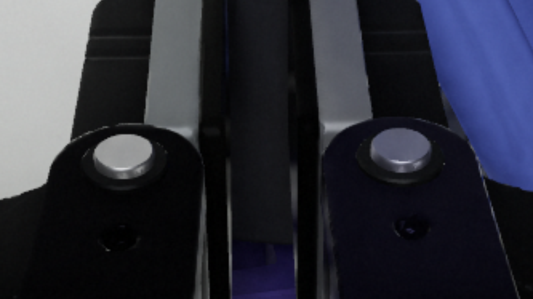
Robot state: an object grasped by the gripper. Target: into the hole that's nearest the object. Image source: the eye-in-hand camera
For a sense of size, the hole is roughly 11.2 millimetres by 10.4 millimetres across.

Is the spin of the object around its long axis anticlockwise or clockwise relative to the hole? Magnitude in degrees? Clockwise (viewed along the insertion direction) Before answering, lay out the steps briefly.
Across its leading end, its midline runs from [232, 221] to [301, 226]
Matched to the hole, that would run from [232, 228] to [301, 219]
So it's rolled about 20° clockwise
Answer: 20° clockwise

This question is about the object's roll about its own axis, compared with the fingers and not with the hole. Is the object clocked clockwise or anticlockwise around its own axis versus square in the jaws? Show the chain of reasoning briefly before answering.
Across its leading end, its midline runs from [232, 221] to [301, 226]
Square in the fingers, that would run from [232, 225] to [302, 223]
So it's rolled about 10° clockwise
Answer: Clockwise

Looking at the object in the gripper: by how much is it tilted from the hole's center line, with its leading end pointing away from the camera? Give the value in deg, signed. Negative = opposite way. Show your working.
If it were straight, the object would be seen about 54° from end-on
It's seen about 54° from end-on
Its rear end leans 54 - 54 = 0°
Answer: 0

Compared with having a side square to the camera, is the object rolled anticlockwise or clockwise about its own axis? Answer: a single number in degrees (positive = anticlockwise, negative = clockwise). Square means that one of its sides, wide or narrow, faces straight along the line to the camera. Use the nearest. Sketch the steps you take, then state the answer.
Across its leading end, its midline runs from [232, 221] to [301, 226]
Square to the camera, that would run from [232, 225] to [302, 223]
So it's rolled about 10° clockwise
Answer: -10

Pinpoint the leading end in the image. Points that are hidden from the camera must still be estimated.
[267, 224]

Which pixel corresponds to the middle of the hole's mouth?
[225, 245]

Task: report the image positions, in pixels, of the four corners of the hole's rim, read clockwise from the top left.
[175, 226], [263, 215], [279, 264], [185, 276]

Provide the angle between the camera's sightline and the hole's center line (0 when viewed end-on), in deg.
54

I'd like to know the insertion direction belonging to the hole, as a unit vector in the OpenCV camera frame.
[0.01, 0.87, 0.49]

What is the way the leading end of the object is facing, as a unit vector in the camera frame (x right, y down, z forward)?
[0.02, 0.87, 0.50]

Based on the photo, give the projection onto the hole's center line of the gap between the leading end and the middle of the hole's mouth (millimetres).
3.0

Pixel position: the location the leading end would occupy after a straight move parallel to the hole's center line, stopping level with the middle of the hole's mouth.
[267, 244]

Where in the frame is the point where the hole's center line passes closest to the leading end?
[225, 224]
